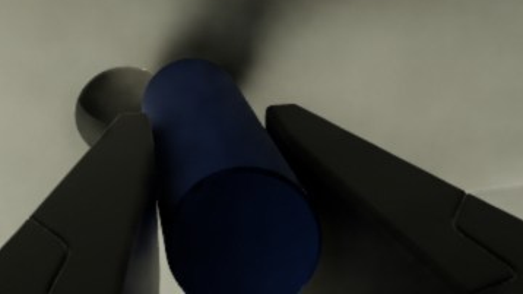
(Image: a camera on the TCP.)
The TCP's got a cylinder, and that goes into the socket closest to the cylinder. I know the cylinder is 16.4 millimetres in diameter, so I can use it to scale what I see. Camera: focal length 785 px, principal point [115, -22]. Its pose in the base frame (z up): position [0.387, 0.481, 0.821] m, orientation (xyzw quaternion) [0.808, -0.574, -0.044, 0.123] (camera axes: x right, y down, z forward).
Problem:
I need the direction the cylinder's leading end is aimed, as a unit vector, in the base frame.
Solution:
[-0.10, -0.09, -0.99]
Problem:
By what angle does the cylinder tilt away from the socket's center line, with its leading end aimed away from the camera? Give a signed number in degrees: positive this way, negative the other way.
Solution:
7.5
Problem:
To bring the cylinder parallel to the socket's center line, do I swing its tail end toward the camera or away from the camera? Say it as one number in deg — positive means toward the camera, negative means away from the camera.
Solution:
-7.5
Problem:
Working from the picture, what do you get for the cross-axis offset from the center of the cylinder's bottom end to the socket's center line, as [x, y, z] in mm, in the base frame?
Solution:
[-6.5, 8.9, 0.0]
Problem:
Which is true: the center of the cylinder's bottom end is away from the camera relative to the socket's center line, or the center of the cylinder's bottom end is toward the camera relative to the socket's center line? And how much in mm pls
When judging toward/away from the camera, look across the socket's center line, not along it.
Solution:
0.1 mm toward
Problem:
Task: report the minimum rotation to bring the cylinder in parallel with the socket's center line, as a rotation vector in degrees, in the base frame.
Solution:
[5, -6, 0]
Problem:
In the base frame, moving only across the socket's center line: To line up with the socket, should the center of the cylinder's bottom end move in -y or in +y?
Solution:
+y
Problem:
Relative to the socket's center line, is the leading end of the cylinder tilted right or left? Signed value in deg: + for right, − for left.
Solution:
0.9
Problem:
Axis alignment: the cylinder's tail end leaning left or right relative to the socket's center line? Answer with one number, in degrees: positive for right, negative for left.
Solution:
-0.9
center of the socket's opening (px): [124, 113]
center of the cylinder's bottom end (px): [191, 106]
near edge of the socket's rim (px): [111, 68]
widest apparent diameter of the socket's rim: 98 px
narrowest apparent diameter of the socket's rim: 90 px
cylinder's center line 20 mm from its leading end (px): [207, 147]
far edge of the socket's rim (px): [138, 156]
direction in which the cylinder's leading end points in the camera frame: [-0.02, -0.13, 0.99]
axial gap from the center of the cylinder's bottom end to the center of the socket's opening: 4.7 mm
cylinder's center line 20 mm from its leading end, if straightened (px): [214, 163]
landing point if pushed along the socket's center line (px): [186, 94]
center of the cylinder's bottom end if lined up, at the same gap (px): [127, 125]
